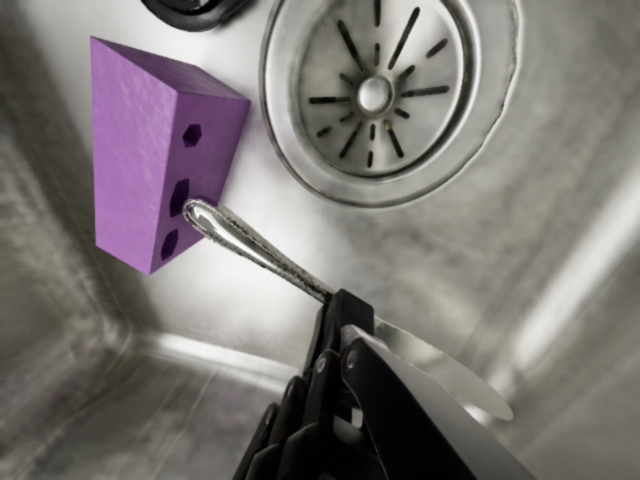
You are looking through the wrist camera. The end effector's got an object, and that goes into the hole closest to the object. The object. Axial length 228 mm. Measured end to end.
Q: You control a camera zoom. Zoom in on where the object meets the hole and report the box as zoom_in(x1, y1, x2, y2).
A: zoom_in(130, 140, 330, 340)
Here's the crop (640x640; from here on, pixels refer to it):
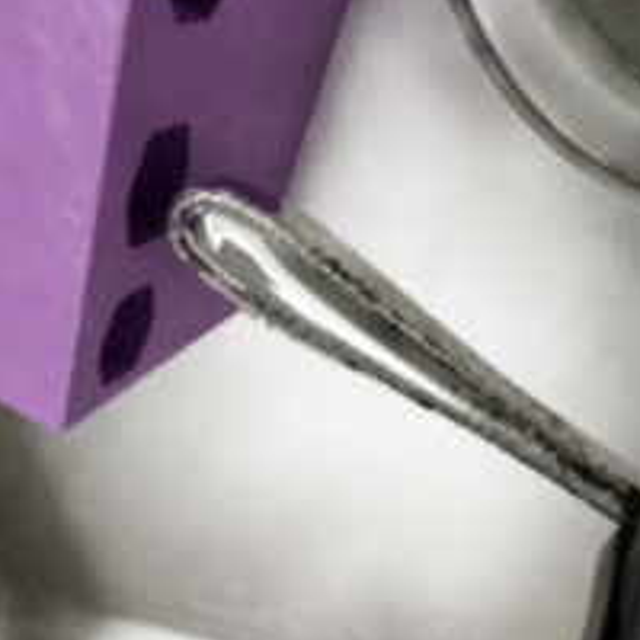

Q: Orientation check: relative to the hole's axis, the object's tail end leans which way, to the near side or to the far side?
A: far side

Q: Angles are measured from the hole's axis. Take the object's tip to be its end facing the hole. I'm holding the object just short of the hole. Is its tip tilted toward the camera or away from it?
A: Toward the camera.

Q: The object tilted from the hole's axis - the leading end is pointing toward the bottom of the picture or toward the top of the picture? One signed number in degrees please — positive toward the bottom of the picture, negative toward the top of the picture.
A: -2

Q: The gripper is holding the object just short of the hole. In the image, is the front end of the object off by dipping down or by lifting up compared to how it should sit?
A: up
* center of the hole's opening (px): [158, 187]
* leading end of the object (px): [179, 201]
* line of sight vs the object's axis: 66 deg
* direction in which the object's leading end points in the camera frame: [-0.82, -0.56, -0.11]

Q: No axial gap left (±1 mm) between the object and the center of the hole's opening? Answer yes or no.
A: no
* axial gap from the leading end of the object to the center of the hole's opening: 3.4 mm
